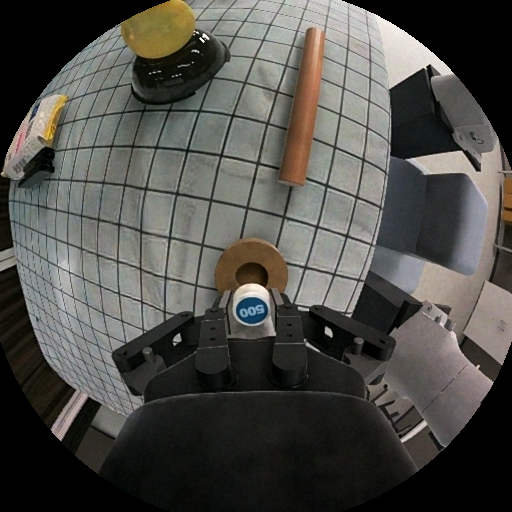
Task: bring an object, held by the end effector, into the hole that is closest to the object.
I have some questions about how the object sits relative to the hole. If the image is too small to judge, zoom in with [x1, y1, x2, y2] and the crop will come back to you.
[200, 240, 300, 340]
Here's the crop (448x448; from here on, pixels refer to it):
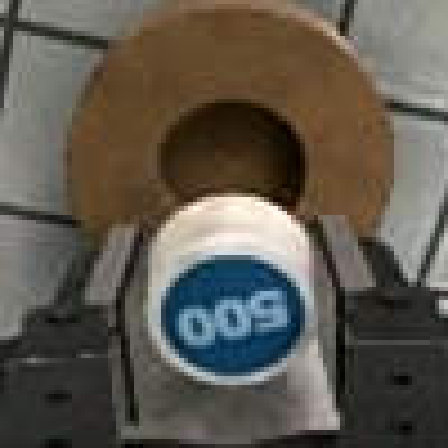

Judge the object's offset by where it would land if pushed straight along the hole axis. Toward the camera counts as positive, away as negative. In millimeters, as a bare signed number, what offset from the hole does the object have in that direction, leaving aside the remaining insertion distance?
-8.4

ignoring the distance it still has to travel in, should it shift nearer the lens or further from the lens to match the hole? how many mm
nearer the lens, 8.4 mm

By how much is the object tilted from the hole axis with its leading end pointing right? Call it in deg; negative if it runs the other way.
0

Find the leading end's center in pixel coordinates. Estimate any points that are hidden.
x=231, y=270

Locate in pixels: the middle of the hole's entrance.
x=231, y=172

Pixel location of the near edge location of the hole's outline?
x=227, y=99

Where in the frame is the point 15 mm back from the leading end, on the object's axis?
x=232, y=312

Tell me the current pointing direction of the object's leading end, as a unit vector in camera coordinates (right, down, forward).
[-0.04, -0.27, 0.96]

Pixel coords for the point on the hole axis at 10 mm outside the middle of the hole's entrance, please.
x=232, y=190

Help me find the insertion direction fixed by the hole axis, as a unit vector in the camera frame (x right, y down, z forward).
[-0.05, -0.26, 0.96]

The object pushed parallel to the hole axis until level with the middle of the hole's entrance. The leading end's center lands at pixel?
x=227, y=207
